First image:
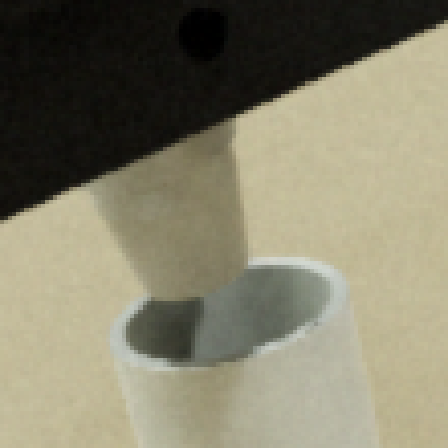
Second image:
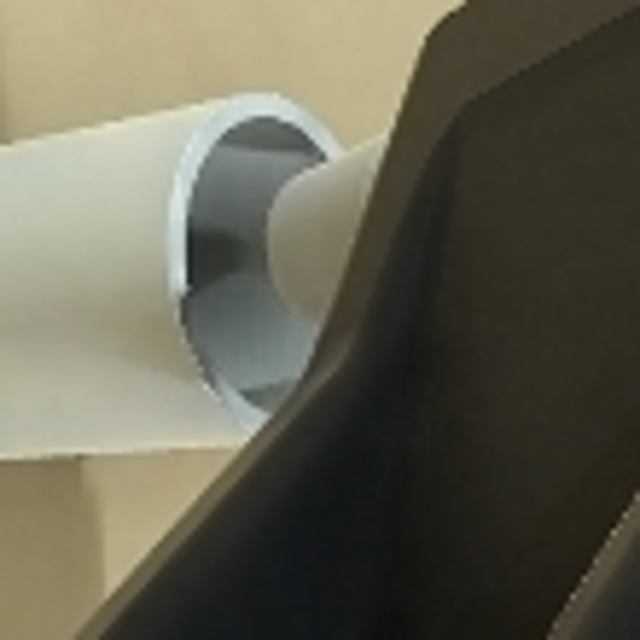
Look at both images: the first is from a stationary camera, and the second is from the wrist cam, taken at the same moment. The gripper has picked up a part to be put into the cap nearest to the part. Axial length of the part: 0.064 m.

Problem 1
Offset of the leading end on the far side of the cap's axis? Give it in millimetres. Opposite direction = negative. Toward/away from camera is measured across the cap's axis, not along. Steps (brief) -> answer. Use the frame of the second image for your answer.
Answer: The second image: leading end at [311, 253], cap at [277, 266]
The first image: leading end at [199, 278], cap at [228, 312]
Let g be the gap along the axis, d the offset away from the second image's camera, and s the offset downward in the second image
s ≈ -0.3 mm
In the second image it looks 1.5 mm out along the axis: 0.81 g + 0.59 d = 1.5
In the first image it looks -1.2 mm across the axis (right is positive): 0.6 d + 0.8 s = -1.2
Solving: g = 3.0 mm, d = -1.6 mm
Final answer: -1.6
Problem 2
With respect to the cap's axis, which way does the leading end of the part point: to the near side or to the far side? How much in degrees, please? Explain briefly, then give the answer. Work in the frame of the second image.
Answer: If it were straight, the part would be seen about 54° from end-on
It's seen about 49° from end-on
Its rear end leans 54 - 49 = 5° to the near side, so its leading end points to the far side
Final answer: Far side, 5°
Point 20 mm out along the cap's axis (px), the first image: [157, 13]
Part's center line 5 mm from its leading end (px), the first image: [175, 208]
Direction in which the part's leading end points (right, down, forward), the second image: [-0.76, 0.21, 0.61]
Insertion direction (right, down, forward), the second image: [-0.82, 0.17, 0.54]
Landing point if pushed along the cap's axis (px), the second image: [254, 260]
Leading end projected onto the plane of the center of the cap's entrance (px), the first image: [210, 323]
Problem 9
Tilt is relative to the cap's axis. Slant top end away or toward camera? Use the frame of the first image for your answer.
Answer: away
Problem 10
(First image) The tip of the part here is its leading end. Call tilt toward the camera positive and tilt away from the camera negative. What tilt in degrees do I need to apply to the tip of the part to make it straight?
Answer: +3°
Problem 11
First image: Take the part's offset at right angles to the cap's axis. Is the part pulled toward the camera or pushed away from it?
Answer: pulled
